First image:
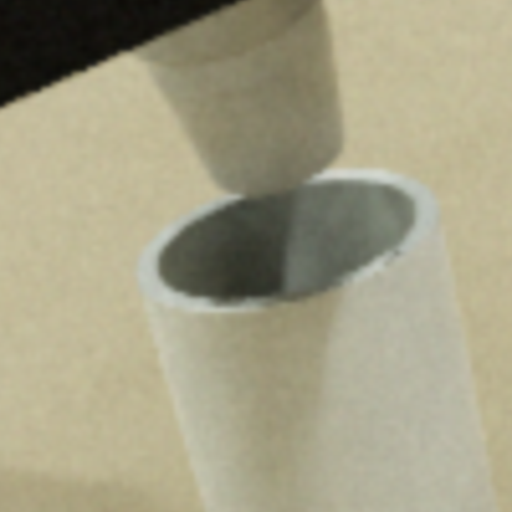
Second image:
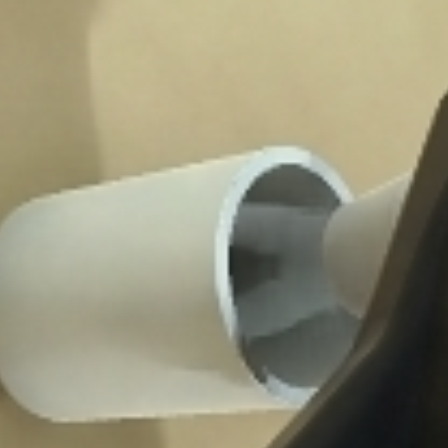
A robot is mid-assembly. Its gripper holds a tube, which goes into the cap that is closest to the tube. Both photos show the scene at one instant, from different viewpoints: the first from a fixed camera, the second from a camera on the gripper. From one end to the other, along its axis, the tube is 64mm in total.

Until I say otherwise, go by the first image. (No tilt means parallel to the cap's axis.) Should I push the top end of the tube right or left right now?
Right
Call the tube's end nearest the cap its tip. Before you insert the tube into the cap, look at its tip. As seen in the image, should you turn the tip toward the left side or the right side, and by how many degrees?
The left side, 5.3 degrees
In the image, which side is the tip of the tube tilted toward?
Right
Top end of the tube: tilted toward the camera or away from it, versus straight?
Toward
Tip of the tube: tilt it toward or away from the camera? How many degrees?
Toward, 3.0°
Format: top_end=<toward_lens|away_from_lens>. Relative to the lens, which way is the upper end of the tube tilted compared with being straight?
top_end=toward_lens
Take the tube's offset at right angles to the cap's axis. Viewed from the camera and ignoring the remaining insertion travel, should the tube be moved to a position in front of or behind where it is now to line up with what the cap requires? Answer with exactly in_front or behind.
in_front
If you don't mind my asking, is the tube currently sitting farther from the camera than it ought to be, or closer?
farther
